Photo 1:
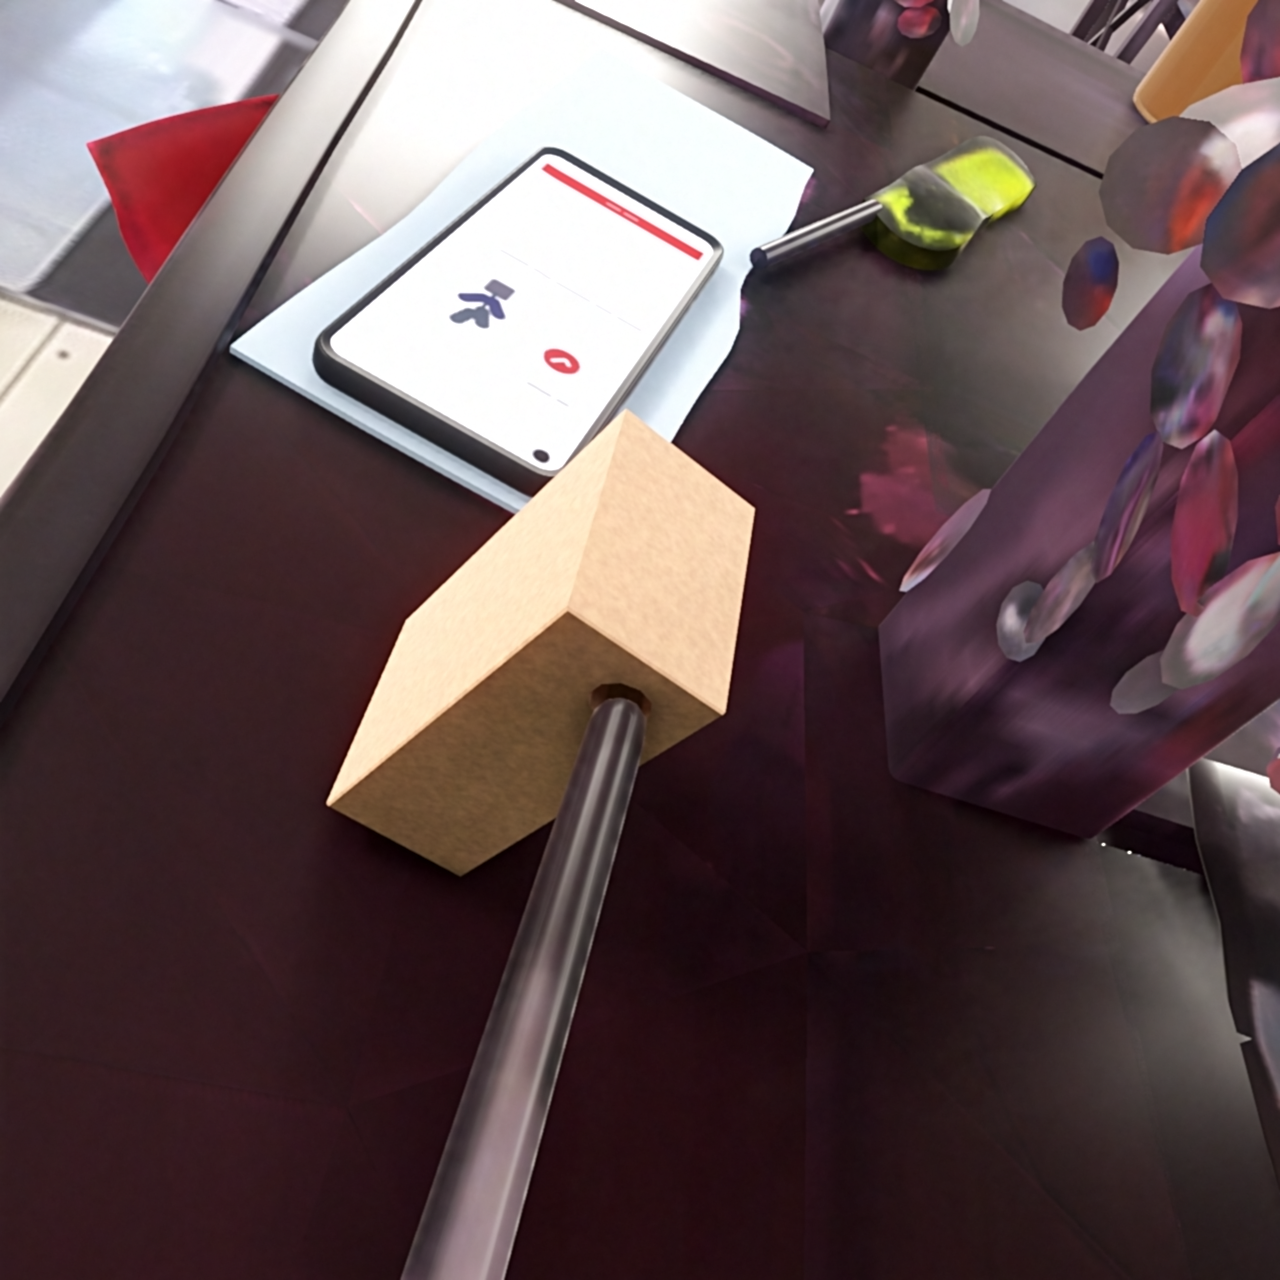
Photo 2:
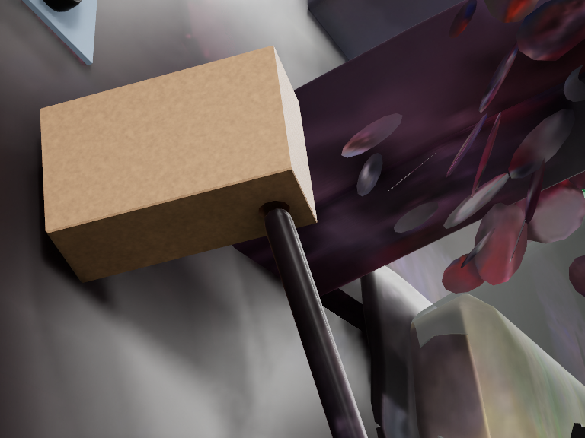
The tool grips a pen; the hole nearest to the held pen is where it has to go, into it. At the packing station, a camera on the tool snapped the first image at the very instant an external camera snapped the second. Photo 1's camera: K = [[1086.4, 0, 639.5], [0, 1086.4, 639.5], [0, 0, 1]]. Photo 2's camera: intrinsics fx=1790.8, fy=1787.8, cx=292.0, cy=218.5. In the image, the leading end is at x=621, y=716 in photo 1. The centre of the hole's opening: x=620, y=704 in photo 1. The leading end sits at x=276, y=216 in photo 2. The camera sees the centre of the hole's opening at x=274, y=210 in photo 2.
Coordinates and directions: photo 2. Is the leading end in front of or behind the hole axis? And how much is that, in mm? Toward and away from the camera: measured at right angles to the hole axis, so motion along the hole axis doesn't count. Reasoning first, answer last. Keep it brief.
Photo 2: leading end at x=276, y=216, hole at x=274, y=210
Photo 1: leading end at x=621, y=716, hole at x=620, y=704
Let g be the gap along the axis, d the offset away from photo 2's camera, and s the offset to the right in photo 2
s ≈ 0.4 mm
In photo 2 it looks 2.0 mm out along the axis: 0.81 g + 0.59 d = 2.0
In photo 1 it looks 0.6 mm across the axis (right is positive): 0.75 d + 0.66 s = 0.6
Solving: g = 2.1 mm, d = 0.4 mm
Answer: 0.4 mm behind
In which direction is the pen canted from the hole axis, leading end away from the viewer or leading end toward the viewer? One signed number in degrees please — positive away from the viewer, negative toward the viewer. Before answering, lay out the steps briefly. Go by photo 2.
If it were straight, the pen would be seen about 54° from end-on
It's seen about 45° from end-on
Its rear end leans 54 - 45 = 9° toward the viewer, so its leading end points away from the viewer
Answer: 9
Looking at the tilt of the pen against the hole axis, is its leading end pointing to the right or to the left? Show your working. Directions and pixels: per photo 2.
Leading end at x=276, y=216
50 mm back along its center line: x=315, y=334
If it were straight, that would be at x=295, y=356
The difference has a component of 22.6 px to the right
At about 3.49 px/mm, that's 22.6 / 3.49 = 6.5 mm
Its rear end leans asin(6.5 / 50) = 7° that way, so its leading end points to the left
Answer: Left
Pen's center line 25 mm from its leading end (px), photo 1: x=586, y=831
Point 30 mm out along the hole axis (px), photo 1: x=580, y=873
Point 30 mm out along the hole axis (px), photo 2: x=285, y=292
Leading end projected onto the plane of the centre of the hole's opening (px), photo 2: x=275, y=211
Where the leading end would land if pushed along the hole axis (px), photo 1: x=623, y=705
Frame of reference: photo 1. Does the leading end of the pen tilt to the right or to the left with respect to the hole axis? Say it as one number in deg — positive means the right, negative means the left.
2
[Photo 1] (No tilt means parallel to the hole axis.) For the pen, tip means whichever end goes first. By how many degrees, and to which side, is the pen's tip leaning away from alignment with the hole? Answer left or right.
2 degrees, right
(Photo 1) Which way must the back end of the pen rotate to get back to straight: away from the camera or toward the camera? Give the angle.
Away from the camera, 12°
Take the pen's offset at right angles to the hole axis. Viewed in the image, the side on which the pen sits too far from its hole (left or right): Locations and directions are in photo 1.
Right
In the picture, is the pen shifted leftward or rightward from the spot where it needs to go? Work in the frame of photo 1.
It's shifted rightward.
